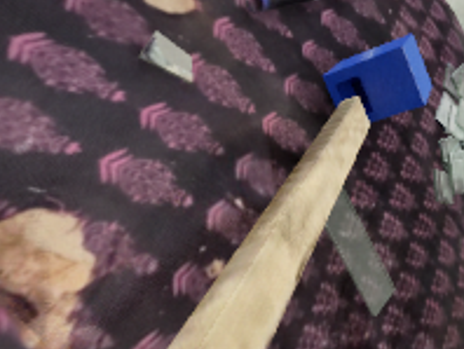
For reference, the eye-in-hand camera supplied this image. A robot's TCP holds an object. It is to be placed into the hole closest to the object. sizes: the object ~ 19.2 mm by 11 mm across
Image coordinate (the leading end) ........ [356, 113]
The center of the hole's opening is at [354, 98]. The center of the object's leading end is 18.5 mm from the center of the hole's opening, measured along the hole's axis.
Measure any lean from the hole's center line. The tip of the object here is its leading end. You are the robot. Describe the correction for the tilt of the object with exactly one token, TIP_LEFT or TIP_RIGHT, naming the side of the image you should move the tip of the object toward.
TIP_RIGHT
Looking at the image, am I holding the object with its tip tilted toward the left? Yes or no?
Yes
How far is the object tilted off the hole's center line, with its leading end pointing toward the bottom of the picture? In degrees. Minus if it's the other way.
-2
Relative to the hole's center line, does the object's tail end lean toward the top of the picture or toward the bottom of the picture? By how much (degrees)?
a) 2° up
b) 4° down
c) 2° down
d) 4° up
c
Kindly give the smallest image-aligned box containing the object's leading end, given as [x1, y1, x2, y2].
[341, 95, 370, 130]
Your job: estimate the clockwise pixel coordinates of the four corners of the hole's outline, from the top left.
[335, 84], [358, 75], [373, 111], [350, 119]
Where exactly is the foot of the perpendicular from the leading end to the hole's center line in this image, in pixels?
[346, 107]
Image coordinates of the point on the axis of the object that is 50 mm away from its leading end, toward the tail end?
[334, 150]
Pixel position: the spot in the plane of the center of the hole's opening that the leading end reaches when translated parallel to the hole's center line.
[363, 103]
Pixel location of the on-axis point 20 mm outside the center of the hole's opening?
[345, 108]
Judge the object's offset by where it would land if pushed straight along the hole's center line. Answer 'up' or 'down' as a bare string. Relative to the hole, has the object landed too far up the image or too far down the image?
down
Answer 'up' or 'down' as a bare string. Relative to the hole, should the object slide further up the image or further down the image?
up
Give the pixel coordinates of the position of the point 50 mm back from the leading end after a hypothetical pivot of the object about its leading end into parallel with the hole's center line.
[330, 147]
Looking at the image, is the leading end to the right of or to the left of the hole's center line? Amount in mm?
right, 6 mm
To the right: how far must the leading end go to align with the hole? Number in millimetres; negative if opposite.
-6
